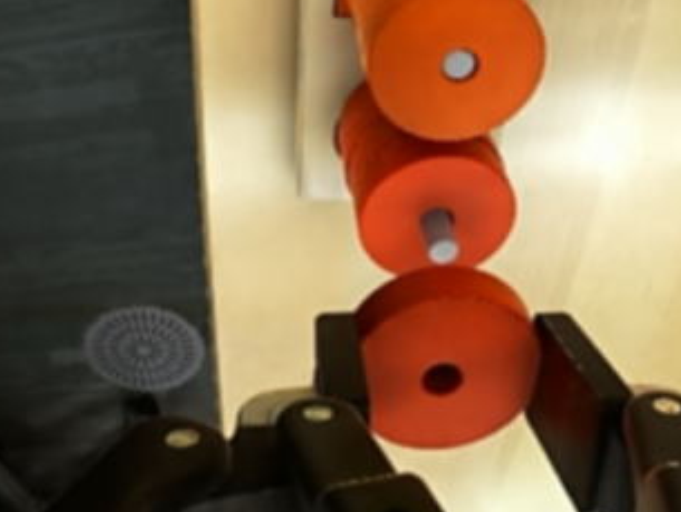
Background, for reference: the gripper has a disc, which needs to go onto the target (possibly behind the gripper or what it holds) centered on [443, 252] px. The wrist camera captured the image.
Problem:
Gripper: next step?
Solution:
Swing the disc's back end 10° away from the camera, pivoting on its leading end. Shift the disc 6.2 mm right and 5.1 mm away from the camera. Then guide it straight on.

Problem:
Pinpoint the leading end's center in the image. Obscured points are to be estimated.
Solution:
[437, 344]

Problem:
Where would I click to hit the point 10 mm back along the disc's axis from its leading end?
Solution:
[445, 378]

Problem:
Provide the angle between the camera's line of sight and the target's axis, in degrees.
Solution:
43°

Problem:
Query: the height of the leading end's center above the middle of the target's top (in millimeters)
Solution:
29.8 mm

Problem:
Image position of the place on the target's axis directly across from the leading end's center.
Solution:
[473, 353]

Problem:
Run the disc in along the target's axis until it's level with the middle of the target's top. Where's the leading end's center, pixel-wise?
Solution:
[411, 243]

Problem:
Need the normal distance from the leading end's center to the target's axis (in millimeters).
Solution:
8.0 mm
